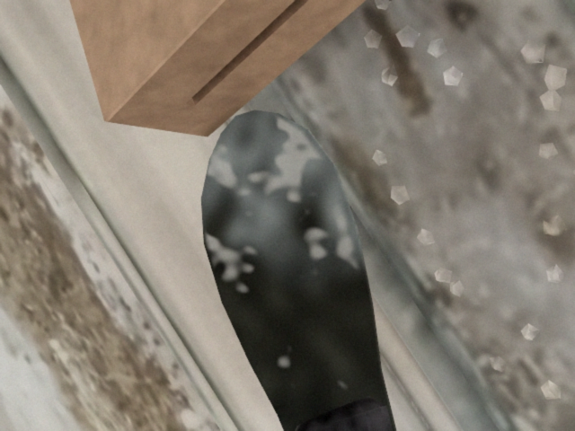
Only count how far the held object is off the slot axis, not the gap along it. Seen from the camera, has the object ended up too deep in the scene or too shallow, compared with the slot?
Too deep
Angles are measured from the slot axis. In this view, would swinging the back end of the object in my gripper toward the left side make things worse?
Yes
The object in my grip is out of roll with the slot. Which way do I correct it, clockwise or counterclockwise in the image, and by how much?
Counterclockwise, by 11°.
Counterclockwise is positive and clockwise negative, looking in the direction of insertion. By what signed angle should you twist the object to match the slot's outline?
+11°
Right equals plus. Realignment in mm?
7.2 mm
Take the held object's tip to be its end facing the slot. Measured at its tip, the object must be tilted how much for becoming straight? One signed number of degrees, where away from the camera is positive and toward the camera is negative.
-5°
